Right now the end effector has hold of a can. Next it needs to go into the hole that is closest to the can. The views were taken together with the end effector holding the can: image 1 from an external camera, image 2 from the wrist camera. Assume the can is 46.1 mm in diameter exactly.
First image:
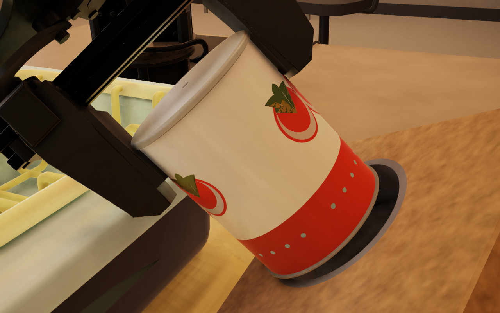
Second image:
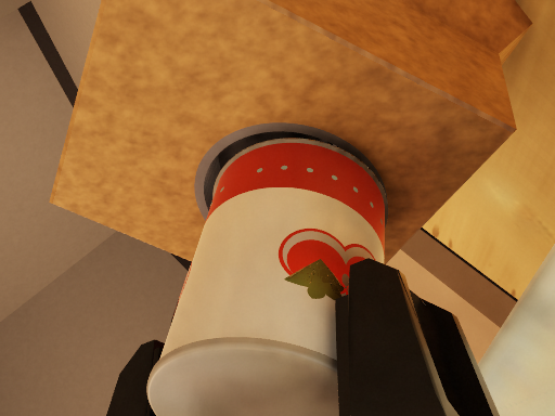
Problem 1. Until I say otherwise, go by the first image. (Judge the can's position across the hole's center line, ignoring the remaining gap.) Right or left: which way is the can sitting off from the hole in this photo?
left
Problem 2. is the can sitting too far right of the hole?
no
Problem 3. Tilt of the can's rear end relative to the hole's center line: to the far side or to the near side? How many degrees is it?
0°
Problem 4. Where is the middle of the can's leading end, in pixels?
[319, 219]
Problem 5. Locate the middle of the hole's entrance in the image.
[336, 219]
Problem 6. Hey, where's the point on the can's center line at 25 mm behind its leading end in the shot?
[266, 166]
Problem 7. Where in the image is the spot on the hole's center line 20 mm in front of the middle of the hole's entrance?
[295, 177]
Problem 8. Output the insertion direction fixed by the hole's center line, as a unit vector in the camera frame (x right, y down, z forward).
[0.67, 0.68, 0.29]
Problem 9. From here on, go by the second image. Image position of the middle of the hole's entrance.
[289, 203]
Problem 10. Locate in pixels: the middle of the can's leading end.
[299, 208]
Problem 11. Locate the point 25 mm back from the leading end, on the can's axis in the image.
[286, 281]
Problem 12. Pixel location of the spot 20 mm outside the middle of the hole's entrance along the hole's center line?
[277, 257]
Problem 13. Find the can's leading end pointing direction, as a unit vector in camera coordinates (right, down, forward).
[0.14, -0.67, 0.72]
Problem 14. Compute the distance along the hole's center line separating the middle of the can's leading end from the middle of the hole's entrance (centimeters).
0.40
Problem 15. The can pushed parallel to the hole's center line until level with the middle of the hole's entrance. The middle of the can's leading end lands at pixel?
[301, 198]
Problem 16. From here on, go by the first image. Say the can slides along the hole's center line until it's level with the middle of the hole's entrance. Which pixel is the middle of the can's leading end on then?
[327, 227]
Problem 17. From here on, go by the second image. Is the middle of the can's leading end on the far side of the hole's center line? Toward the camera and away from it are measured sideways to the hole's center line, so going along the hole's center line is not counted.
no
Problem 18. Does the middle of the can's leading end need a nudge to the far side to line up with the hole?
yes
